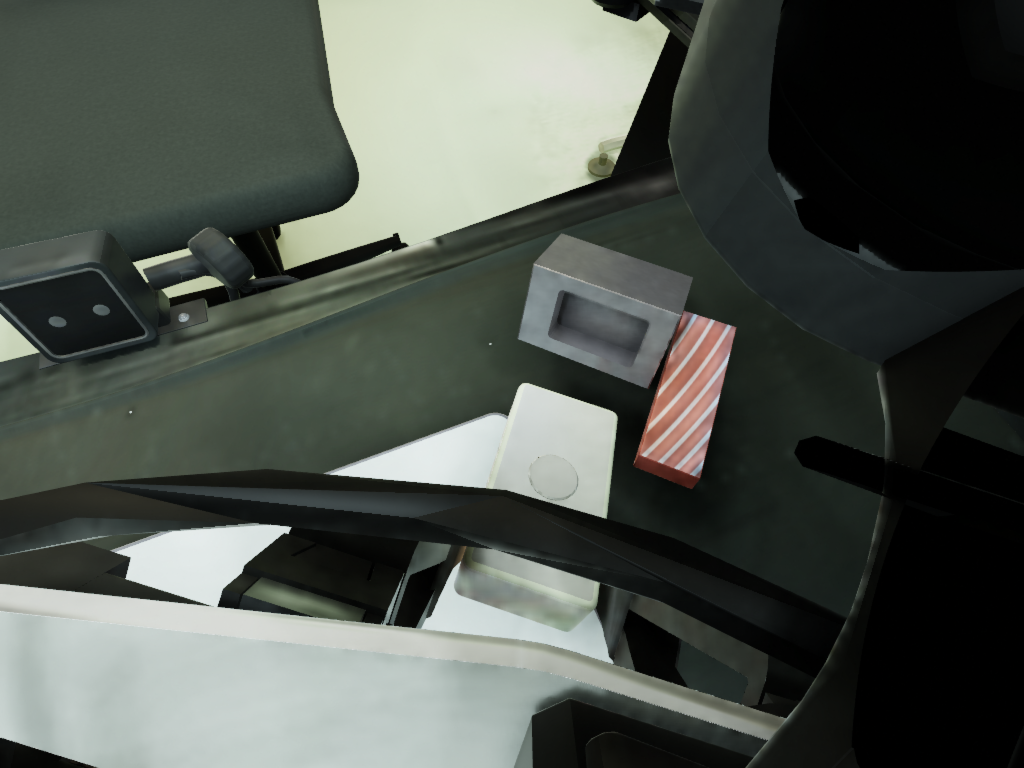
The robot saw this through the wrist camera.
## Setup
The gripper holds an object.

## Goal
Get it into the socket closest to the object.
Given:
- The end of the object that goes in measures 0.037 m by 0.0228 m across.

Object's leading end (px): (562,413)
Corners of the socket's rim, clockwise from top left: (559,288), (650,321), (631,368), (547,336)
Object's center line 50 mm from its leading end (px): (533,534)
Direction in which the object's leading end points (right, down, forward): [0.24, -0.69, 0.68]
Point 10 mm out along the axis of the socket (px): (589,341)

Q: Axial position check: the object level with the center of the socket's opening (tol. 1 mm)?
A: No
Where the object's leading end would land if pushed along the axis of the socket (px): (589,361)

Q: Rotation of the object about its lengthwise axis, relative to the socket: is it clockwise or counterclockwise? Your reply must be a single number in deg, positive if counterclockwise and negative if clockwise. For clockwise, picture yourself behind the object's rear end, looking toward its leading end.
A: -5

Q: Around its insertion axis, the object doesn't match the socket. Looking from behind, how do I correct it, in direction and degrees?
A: Counter-clockwise by 5°

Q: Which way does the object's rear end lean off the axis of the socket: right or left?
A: Right

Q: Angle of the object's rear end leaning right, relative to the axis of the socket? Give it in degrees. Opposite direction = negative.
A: 10

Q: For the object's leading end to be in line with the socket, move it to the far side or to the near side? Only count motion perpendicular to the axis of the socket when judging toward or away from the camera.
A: Near side

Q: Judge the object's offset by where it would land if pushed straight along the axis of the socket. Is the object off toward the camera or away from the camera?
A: away from the camera

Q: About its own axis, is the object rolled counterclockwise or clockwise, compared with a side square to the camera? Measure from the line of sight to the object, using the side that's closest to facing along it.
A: Clockwise

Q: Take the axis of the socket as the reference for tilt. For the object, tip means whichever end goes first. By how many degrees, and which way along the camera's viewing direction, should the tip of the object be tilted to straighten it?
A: 6° away from the camera
